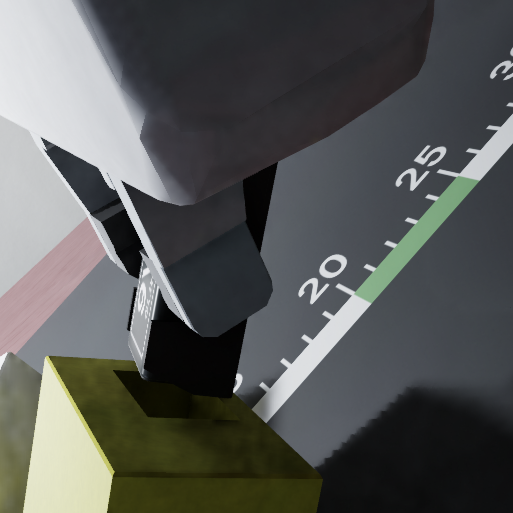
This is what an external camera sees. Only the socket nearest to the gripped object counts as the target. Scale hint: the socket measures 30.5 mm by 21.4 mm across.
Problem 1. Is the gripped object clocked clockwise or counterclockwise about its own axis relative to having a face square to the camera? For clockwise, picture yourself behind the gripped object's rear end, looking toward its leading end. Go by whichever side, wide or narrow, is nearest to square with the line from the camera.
Counterclockwise
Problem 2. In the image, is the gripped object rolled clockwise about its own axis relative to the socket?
Yes
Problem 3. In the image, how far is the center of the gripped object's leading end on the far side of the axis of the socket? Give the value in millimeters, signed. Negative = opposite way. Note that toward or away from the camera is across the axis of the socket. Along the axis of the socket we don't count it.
-6.5
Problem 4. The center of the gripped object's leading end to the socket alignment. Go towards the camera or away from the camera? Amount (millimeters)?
6.5 mm away
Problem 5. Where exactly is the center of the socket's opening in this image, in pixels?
[173, 393]
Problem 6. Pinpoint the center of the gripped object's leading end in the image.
[175, 371]
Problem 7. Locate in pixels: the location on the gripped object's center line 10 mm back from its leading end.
[183, 328]
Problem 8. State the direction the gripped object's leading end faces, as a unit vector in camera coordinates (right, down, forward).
[-0.18, 0.97, 0.18]
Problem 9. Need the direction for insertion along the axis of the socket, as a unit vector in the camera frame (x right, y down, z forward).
[-0.16, 0.97, 0.16]
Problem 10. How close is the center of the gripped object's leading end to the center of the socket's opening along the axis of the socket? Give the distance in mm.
7.2 mm
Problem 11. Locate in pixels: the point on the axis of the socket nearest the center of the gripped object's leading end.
[178, 363]
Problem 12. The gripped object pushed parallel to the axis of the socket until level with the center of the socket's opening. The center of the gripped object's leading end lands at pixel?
[170, 402]
